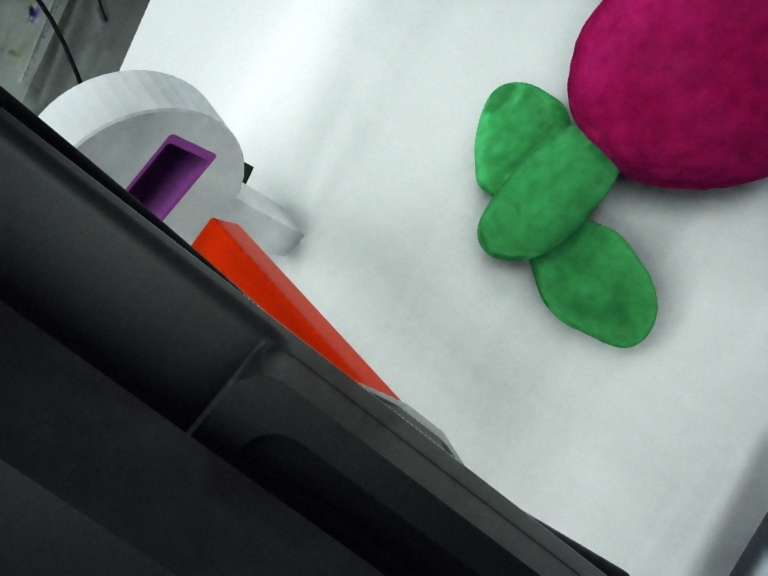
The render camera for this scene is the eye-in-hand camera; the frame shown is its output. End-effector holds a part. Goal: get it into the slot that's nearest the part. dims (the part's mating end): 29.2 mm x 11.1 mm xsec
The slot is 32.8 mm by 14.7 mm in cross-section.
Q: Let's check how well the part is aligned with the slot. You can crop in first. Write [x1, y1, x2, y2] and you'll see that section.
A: [40, 50, 300, 310]
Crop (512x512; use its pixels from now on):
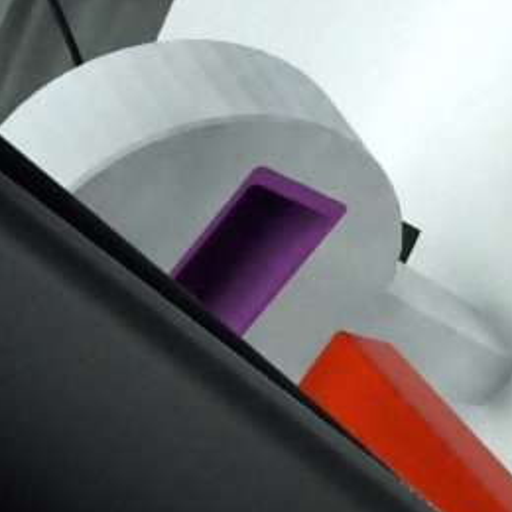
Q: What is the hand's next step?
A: Swing the part's tail end 7 degrees left and 2 degrees towards the camera, pivoting on its leading end. Move the part 3.7 mm towards the camera. Then push it straight in.
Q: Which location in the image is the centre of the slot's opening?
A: (221,288)
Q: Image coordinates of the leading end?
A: (302,418)
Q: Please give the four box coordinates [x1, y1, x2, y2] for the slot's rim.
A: [107, 181, 332, 384]
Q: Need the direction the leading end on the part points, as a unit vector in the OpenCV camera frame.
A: [-0.66, -0.66, 0.36]
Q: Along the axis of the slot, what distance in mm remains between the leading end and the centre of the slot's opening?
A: 22.9 mm
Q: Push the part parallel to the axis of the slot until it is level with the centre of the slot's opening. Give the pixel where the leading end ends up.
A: (230,304)
